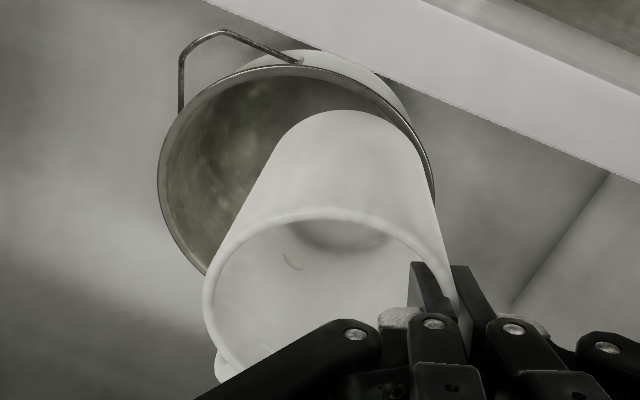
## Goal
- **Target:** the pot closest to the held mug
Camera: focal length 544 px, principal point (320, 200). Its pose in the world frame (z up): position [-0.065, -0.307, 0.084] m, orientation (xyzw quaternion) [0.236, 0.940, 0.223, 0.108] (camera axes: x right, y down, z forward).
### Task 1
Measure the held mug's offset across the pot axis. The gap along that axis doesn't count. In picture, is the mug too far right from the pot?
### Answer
Yes
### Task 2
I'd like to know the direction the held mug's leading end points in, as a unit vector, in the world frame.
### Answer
[-0.01, -0.01, -1.00]
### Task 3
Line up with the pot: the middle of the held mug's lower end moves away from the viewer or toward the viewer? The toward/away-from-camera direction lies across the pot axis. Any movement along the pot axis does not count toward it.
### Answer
away
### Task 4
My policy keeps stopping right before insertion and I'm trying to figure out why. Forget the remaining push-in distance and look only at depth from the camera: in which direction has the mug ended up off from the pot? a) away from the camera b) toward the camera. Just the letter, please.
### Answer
b
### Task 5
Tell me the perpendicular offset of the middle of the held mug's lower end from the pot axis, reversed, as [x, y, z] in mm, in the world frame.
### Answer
[25.9, 0.1, 0.0]
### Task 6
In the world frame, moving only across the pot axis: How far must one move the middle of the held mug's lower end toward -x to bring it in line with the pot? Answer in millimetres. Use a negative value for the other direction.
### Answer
-26
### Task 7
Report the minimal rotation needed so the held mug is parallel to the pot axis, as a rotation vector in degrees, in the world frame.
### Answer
[1, 0, 0]
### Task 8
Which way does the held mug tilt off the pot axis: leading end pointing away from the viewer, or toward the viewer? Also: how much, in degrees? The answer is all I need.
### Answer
toward, 1°
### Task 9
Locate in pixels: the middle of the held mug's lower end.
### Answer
(345, 184)
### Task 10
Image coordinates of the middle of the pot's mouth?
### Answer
(292, 204)
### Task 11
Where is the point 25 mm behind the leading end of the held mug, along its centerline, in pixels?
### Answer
(341, 215)
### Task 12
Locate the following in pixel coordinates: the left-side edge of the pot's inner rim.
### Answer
(164, 176)
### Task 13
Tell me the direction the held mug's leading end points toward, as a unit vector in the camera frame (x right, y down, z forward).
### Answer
[0.10, -0.48, 0.87]
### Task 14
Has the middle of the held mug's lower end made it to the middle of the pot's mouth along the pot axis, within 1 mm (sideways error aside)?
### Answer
no
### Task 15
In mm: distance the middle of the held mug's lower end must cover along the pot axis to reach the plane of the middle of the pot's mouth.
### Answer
4 mm
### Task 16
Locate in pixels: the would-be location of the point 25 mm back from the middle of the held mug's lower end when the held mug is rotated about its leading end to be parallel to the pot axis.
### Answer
(341, 214)
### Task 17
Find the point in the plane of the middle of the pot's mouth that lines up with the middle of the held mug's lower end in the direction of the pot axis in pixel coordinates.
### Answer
(345, 179)
